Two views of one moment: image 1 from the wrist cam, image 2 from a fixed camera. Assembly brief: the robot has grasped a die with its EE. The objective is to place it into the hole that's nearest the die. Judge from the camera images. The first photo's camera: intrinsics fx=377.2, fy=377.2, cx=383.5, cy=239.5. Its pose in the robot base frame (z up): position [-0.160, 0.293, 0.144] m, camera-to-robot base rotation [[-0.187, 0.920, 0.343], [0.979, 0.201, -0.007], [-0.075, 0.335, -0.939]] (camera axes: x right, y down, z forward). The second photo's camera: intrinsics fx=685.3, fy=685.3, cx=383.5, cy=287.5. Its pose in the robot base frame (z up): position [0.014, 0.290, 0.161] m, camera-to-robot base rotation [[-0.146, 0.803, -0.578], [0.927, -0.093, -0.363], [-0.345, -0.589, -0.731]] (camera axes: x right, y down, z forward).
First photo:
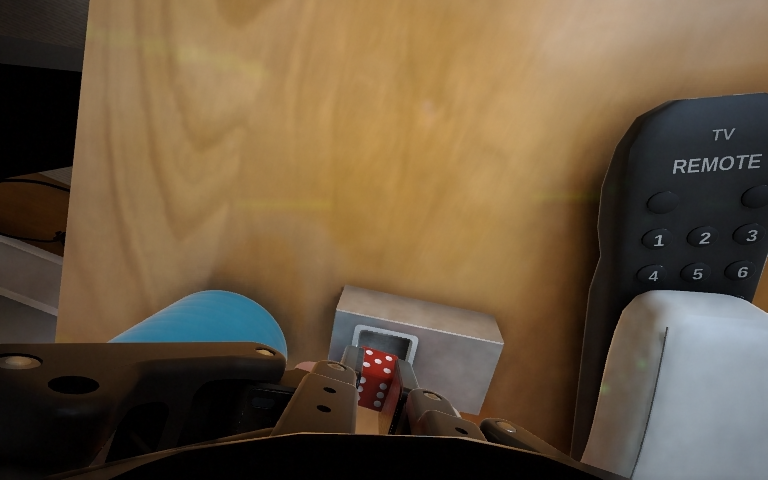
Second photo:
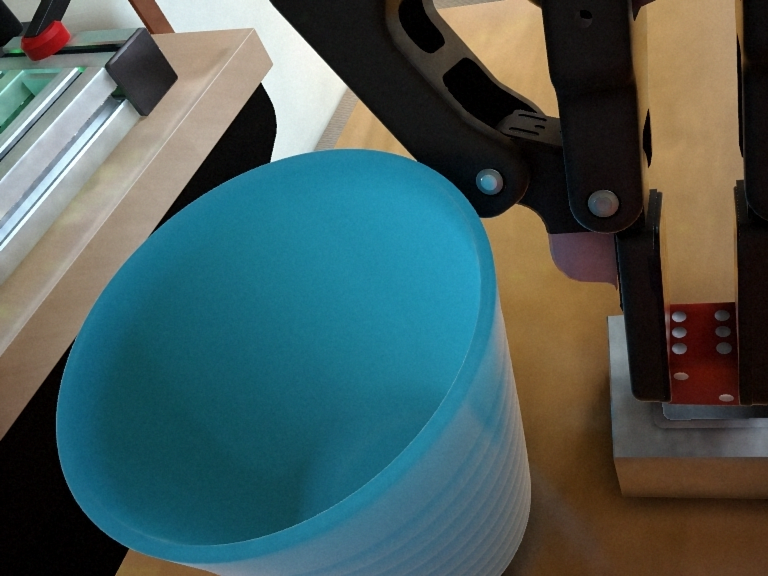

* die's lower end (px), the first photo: (374, 366)
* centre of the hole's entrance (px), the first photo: (381, 356)
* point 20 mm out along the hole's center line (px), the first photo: (376, 392)
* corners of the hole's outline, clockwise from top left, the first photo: (359, 328), (413, 339), (402, 383), (351, 372)
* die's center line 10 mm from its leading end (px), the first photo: (371, 382)
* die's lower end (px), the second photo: (704, 375)
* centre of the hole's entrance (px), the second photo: (712, 373)
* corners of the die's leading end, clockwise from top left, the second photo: (664, 345), (743, 344), (748, 408), (664, 406)
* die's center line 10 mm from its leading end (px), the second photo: (702, 347)
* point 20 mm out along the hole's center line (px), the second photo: (713, 321)
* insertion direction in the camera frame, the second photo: [0.34, 0.59, 0.73]
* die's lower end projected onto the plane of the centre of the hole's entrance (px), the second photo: (704, 383)
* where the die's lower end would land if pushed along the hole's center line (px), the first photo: (375, 360)
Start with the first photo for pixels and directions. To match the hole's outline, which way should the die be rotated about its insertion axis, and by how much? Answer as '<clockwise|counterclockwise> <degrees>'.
counterclockwise 5
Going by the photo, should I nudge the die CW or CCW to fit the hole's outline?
Nudge it 5° CCW.
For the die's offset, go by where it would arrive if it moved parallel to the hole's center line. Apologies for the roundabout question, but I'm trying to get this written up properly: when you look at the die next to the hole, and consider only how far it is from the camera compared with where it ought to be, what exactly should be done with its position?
Move it closer to the camera
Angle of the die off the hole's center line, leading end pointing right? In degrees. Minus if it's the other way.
+1
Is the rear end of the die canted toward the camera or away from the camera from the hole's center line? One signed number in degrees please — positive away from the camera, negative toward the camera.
-3
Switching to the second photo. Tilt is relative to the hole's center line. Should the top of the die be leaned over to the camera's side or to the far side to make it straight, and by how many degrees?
To the camera's side, 3 degrees.
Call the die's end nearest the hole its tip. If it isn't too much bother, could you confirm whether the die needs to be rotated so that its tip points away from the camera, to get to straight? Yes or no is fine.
Yes
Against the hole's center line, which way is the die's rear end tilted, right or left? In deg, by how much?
2° left
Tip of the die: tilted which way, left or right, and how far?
2° to the right
